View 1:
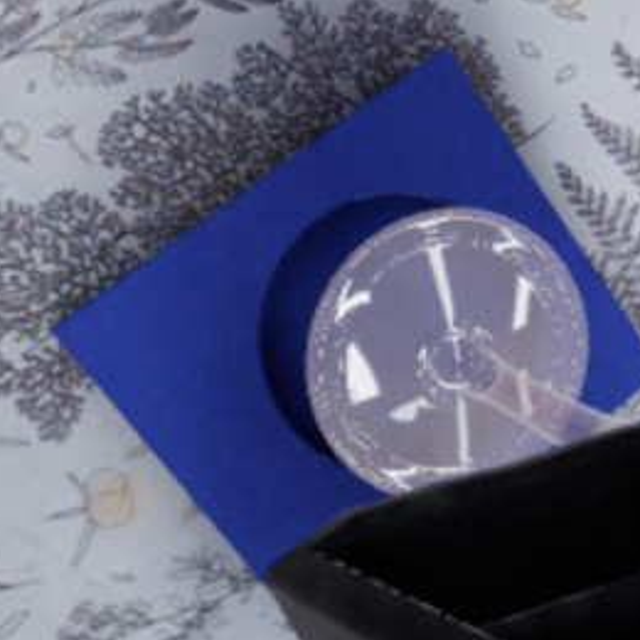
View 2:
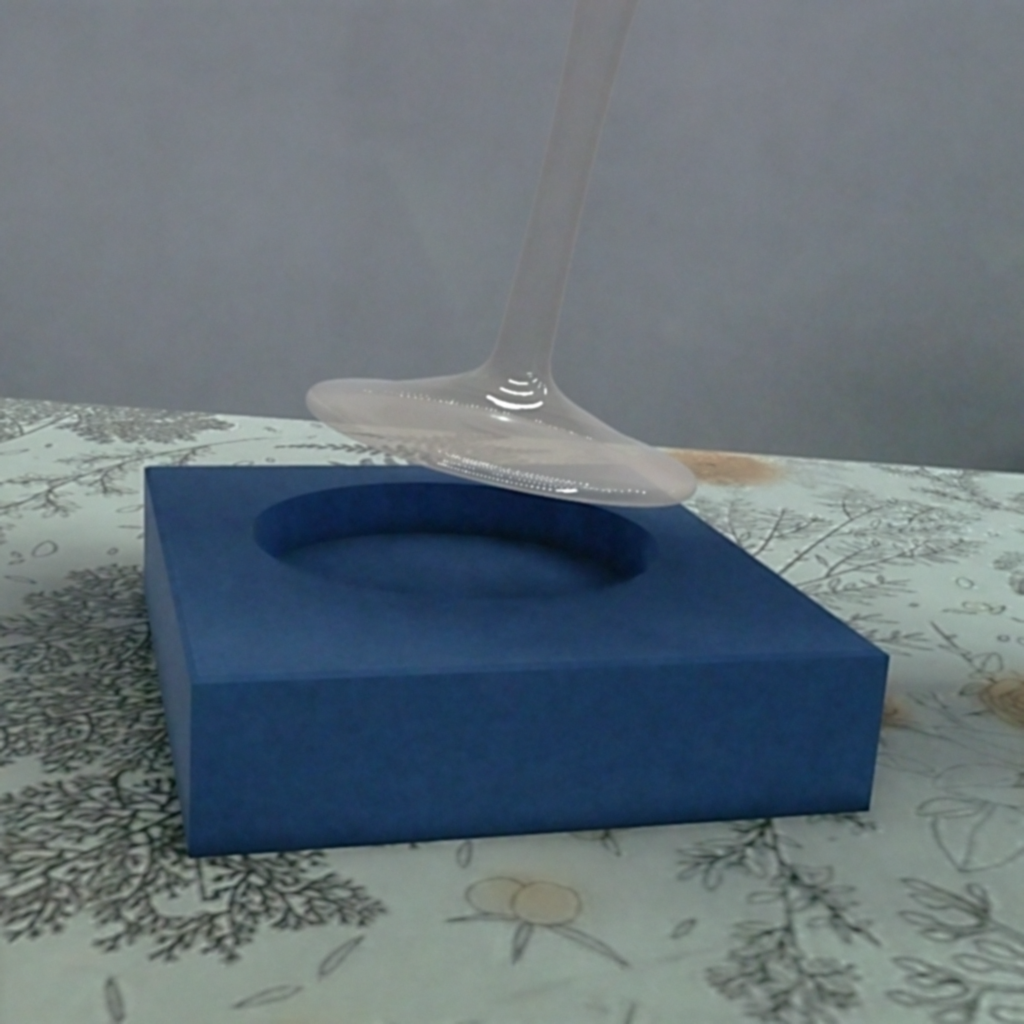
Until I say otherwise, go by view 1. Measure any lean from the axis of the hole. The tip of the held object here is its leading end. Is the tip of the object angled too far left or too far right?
Too far left
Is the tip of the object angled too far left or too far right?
Too far left
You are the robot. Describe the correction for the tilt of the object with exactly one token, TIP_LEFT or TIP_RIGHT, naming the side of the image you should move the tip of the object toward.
TIP_RIGHT
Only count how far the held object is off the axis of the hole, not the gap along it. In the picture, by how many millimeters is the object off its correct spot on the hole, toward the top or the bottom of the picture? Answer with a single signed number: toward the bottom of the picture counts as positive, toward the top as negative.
+4.3 mm
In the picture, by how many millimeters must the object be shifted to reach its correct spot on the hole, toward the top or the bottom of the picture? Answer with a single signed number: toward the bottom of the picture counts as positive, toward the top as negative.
-4.3 mm
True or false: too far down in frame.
True
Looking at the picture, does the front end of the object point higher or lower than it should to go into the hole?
higher
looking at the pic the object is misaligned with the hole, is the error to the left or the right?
to the right
